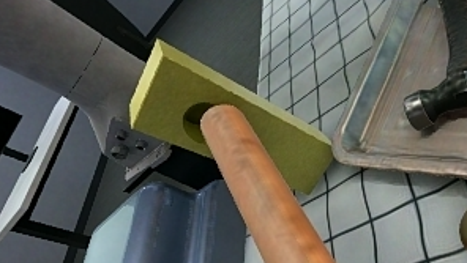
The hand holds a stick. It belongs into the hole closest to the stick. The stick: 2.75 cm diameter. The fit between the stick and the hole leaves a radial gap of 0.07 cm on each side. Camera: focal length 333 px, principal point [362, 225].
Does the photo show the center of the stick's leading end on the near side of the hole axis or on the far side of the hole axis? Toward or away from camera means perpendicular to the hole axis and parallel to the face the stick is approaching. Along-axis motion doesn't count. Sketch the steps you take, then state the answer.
Leading end at [223, 124], hole at [207, 124]
Gap along the axis ≈ 19.0 mm
Pushed straight in, it lands at [217, 113]
Its miss has a component of 7.2 px to the near side
Scale that way ≈ 1.53 px/mm
Offset = 7.2 / 1.53 = 4.7 mm
=> near side
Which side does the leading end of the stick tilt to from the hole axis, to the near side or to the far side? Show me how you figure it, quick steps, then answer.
Leading end at [223, 124]
50 mm back along its center line: [250, 172]
If it were straight, that would be at [242, 160]
The difference has a component of 15.1 px to the far side
At about 1.66 px/mm, that's 15.1 / 1.66 = 9.1 mm
Its tail end leans asin(9.1 / 50) = 10° that way, so its leading end points to the near side
=> near side
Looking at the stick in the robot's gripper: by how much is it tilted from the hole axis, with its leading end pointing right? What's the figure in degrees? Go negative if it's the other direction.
-1
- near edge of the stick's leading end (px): [215, 105]
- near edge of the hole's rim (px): [196, 103]
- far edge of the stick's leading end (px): [231, 141]
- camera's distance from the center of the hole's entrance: 25.5 cm
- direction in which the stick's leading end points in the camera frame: [-0.51, -0.69, 0.51]
